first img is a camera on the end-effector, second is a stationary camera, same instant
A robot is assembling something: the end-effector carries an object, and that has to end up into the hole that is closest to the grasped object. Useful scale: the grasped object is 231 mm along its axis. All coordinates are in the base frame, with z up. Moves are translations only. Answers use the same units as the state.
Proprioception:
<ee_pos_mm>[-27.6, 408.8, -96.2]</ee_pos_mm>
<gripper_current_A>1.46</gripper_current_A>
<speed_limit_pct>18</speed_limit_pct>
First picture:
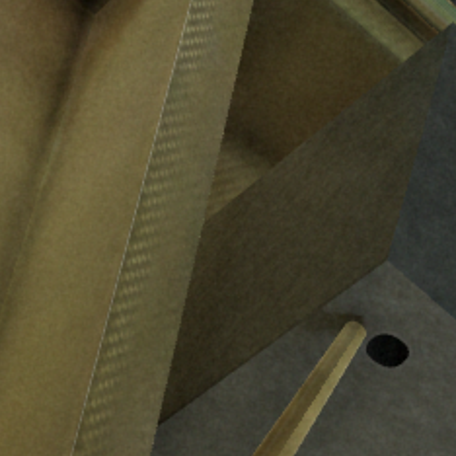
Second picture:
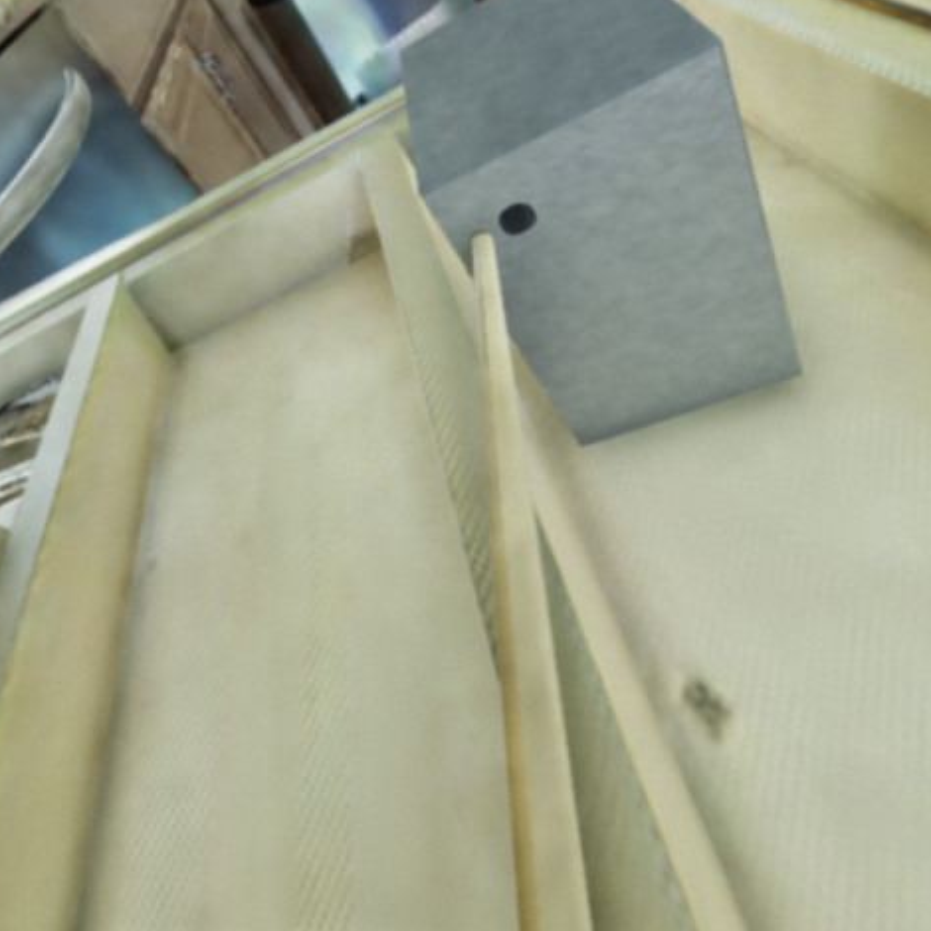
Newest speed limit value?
18%
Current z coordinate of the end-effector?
-96.2 mm
